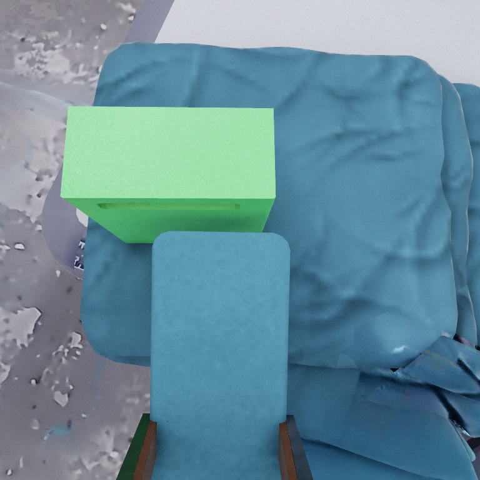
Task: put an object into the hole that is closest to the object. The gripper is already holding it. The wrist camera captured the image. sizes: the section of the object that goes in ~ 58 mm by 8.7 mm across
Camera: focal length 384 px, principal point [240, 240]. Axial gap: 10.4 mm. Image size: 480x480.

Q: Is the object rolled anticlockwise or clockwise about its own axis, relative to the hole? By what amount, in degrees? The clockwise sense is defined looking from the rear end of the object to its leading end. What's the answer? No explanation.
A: 0°
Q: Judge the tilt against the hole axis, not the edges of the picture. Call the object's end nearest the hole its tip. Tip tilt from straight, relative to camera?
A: 13° toward the camera.
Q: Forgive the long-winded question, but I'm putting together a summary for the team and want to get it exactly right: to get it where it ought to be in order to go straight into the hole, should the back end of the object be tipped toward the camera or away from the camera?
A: Toward
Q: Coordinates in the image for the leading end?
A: [221, 231]
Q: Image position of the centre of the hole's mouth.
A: [169, 206]
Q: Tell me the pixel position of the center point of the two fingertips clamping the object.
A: [218, 431]
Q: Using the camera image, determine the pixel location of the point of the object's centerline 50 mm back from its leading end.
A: [219, 348]
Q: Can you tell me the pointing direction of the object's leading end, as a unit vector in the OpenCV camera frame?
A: [0.02, -1.00, -0.04]
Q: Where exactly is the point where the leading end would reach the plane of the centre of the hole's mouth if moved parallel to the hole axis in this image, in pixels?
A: [222, 208]
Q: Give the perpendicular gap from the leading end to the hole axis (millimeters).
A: 22.1 mm
